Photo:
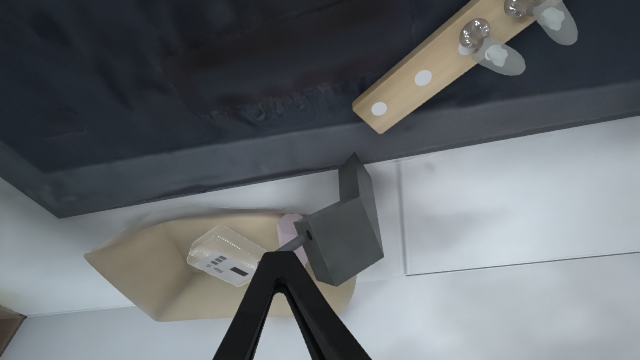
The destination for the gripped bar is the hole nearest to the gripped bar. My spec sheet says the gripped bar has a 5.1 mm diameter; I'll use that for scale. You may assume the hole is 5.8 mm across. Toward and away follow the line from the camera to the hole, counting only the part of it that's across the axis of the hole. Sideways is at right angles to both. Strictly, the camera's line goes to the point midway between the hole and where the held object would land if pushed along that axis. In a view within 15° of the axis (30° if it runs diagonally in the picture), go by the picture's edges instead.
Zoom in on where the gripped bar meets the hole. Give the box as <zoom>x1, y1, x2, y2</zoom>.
<zoom>250, 200, 350, 300</zoom>
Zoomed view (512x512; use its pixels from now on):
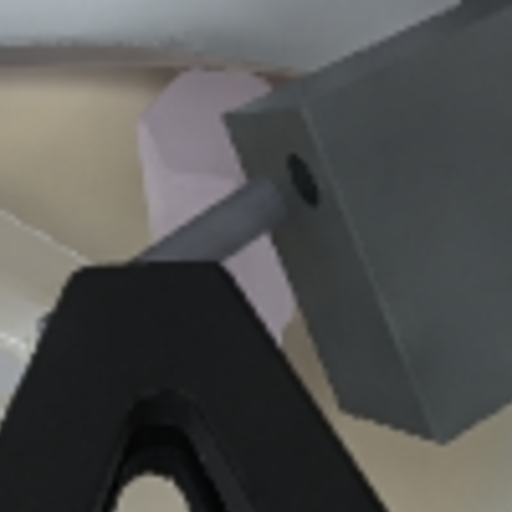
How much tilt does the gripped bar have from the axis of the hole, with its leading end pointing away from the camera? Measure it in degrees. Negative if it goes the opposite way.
7
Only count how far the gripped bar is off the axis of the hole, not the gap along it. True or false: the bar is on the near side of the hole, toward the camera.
False
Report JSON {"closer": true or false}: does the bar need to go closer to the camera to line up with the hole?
{"closer": true}
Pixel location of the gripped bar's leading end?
(272, 197)
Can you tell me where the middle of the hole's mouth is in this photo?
(303, 181)
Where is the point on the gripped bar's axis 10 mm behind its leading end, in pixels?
(194, 249)
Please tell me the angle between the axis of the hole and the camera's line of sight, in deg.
69
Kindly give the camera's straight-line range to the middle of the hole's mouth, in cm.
15.3 cm
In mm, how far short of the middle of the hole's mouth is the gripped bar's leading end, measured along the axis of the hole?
2.1 mm
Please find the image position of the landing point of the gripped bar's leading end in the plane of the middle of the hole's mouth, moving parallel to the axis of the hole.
(290, 188)
